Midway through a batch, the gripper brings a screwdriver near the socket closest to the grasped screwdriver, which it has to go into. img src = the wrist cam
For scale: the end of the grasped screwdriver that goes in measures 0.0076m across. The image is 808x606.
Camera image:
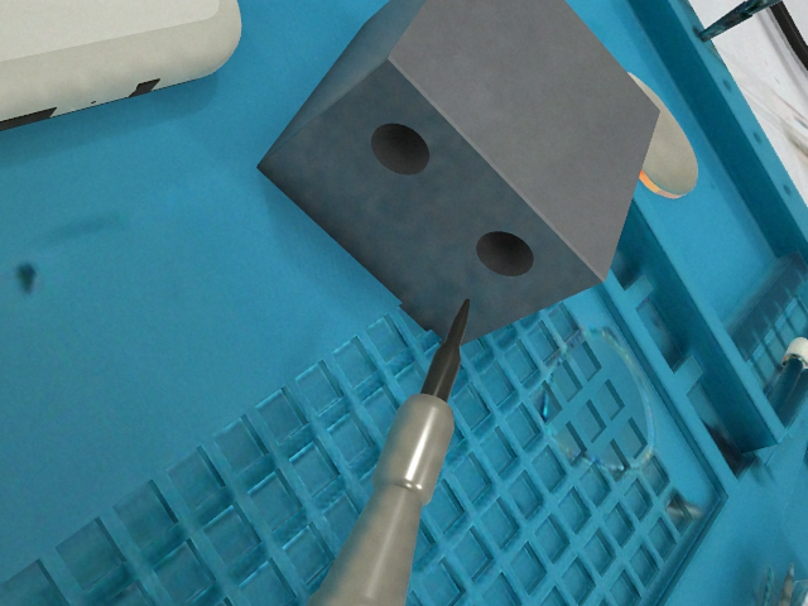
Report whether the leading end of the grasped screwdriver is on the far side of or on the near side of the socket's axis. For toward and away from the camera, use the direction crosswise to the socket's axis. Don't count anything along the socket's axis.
Far side
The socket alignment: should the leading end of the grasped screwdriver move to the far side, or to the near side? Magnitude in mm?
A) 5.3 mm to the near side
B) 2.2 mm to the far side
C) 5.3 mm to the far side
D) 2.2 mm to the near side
D
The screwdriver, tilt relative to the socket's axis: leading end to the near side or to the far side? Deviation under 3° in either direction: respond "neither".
Near side
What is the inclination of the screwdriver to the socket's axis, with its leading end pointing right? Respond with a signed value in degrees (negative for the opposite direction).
-4
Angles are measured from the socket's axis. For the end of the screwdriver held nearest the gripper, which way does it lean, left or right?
right
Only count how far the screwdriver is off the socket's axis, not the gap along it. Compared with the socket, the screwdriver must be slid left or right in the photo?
Right
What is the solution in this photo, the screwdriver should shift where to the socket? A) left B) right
B
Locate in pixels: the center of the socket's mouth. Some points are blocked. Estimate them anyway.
(504, 254)
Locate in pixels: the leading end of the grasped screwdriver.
(467, 300)
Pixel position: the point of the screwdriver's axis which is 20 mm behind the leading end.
(425, 420)
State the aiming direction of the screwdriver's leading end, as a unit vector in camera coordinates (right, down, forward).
[0.31, -0.76, 0.57]
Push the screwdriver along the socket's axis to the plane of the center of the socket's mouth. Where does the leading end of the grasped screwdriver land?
(486, 258)
